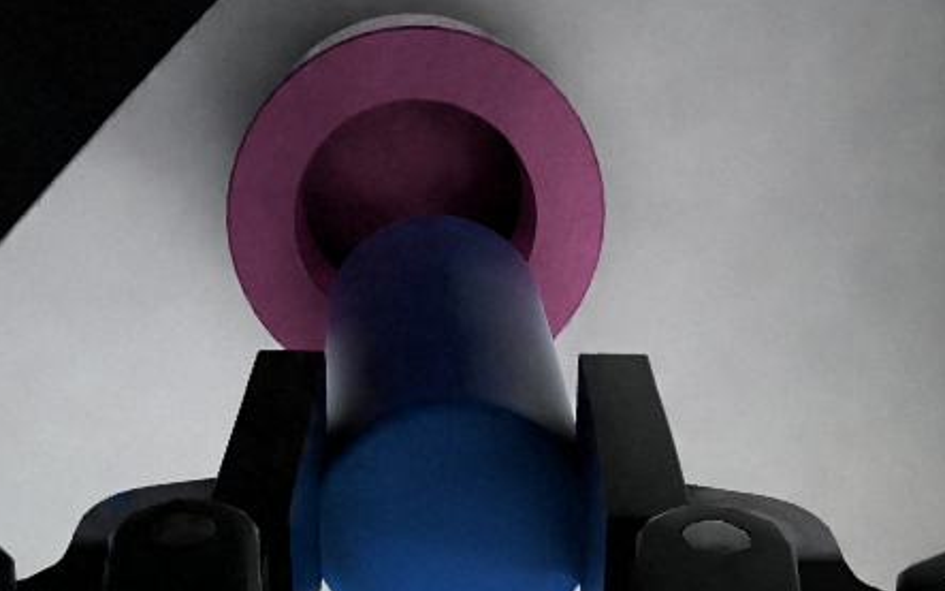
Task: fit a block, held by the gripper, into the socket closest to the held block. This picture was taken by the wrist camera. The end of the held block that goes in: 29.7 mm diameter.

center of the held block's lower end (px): [434, 313]
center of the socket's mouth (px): [415, 220]
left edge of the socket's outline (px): [293, 219]
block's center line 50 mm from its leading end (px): [445, 482]
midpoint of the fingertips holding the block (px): [451, 433]
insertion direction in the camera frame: [0.03, -0.28, 0.96]
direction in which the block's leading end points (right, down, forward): [0.03, -0.41, 0.91]
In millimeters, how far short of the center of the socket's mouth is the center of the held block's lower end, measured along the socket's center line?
Can't tell exactly when looking along the axis: roughly 0 to 19 mm. A look from the side would help.
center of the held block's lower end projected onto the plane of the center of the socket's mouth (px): [433, 307]
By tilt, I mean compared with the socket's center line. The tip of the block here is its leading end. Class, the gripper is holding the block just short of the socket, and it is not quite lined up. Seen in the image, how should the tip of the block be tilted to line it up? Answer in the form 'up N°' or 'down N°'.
down 8.1°
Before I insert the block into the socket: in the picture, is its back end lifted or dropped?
Dropped
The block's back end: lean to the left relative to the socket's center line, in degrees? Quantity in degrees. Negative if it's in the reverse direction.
0.3
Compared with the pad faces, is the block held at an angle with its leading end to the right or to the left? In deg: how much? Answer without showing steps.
left, 2.5 degrees
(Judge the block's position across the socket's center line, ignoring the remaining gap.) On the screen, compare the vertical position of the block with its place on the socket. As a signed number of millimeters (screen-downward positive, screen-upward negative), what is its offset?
+12.4 mm
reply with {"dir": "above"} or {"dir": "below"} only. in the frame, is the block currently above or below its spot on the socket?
{"dir": "below"}
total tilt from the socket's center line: 8.1 degrees
